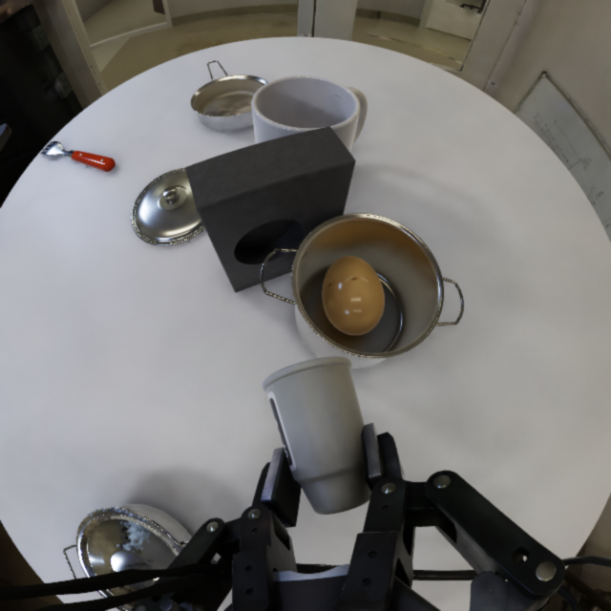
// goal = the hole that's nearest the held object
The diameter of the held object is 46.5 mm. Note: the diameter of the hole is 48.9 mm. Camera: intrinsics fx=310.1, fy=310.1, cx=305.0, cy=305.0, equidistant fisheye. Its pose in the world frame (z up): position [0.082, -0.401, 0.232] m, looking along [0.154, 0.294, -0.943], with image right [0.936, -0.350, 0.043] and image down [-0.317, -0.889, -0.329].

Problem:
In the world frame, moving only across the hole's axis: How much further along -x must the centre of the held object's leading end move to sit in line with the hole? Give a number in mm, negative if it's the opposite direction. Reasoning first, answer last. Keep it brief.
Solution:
Move right ≈ 9.6 mm, along [0.99, 0.04, 0.12]
Move farther from the camera ≈ 19.8 mm, along [0.12, 0.00, -0.99]
x: 9.6 × 0.99 + 19.8 × 0.12 = 11.9 mm
Answer: -11.9
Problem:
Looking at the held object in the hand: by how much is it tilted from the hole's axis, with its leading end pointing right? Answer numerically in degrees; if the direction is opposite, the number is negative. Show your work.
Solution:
Leading end at (306, 372)
50 mm back along its center line: (333, 468)
If it were straight, that would be at (345, 461)
The difference has a component of 12.5 px left
At about 2.06 px/mm, that's 12.5 / 2.06 = 6.1 mm
Its tail end leans asin(6.1 / 50) = 7° that way, so its leading end points right
Answer: 7
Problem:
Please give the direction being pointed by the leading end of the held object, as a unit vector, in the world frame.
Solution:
[0.10, 0.98, -0.15]
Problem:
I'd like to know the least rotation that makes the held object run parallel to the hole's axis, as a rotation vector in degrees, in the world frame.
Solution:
[9, 0, 8]
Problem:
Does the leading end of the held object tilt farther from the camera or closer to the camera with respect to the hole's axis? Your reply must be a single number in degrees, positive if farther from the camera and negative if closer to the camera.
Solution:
10
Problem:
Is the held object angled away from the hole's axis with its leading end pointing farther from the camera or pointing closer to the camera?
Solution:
Farther
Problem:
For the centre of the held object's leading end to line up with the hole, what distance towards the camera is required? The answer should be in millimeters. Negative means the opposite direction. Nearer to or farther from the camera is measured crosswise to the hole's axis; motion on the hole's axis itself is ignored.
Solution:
-19.8
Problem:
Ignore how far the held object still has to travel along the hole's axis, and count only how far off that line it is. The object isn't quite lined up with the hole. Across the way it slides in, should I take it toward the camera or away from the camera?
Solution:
away
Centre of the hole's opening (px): (270, 243)
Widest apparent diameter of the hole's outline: 75 px
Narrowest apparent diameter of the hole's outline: 37 px
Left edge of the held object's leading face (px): (263, 384)
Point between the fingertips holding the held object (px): (329, 446)
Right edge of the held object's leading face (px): (349, 359)
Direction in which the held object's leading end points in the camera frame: [-0.26, -0.86, 0.45]
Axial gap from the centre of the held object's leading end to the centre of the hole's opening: 86.7 mm
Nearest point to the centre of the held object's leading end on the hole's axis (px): (323, 368)
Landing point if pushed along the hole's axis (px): (249, 234)
